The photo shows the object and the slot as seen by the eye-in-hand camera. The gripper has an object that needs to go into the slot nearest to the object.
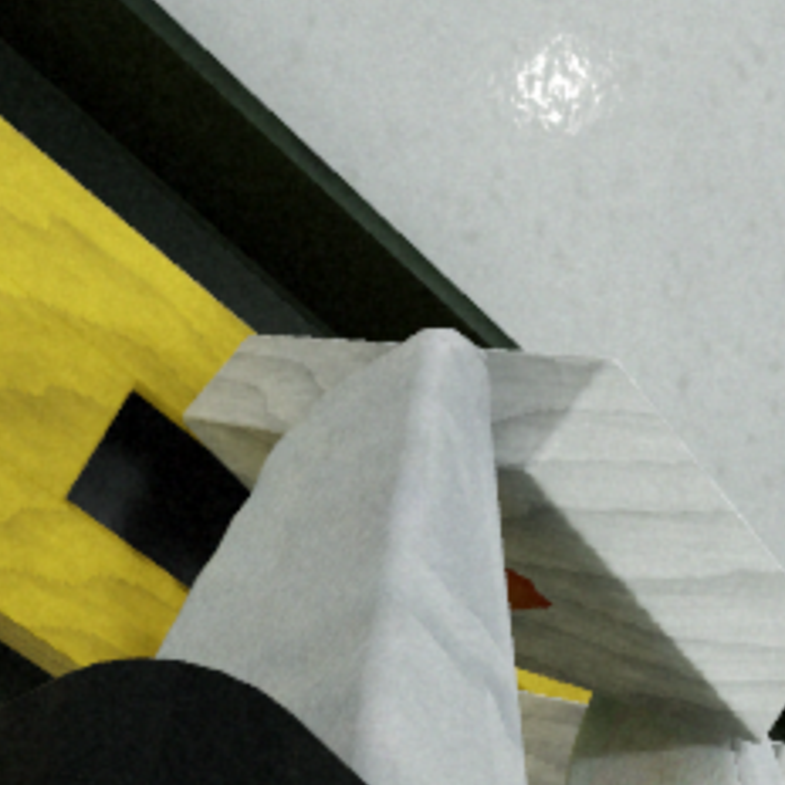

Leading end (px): (318, 483)
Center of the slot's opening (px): (226, 536)
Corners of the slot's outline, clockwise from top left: (136, 382), (372, 568), (311, 679), (63, 499)
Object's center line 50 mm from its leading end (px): (640, 548)
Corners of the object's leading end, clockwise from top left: (250, 328), (447, 542), (382, 628), (175, 417)
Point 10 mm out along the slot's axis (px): (277, 541)
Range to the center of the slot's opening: 18.4 cm
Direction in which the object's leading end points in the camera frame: [-0.53, -0.08, 0.85]
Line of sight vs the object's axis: 31 degrees
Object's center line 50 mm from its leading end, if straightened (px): (665, 503)
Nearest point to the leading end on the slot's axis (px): (272, 541)
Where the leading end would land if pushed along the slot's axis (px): (272, 480)

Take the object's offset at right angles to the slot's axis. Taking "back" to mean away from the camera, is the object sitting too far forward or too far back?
too far back

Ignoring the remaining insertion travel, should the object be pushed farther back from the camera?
No.

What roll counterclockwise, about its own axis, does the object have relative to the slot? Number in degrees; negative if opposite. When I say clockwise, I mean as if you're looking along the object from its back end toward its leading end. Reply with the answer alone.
-7

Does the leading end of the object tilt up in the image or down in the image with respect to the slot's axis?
Up

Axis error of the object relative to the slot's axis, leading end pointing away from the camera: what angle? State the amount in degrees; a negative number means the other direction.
3

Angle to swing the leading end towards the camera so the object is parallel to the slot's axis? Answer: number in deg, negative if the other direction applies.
3

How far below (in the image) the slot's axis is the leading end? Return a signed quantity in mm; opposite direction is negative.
-6.4

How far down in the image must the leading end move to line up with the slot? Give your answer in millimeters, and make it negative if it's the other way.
6.4

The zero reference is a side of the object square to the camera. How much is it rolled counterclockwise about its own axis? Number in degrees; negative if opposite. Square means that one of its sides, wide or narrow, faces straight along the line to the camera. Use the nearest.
-31
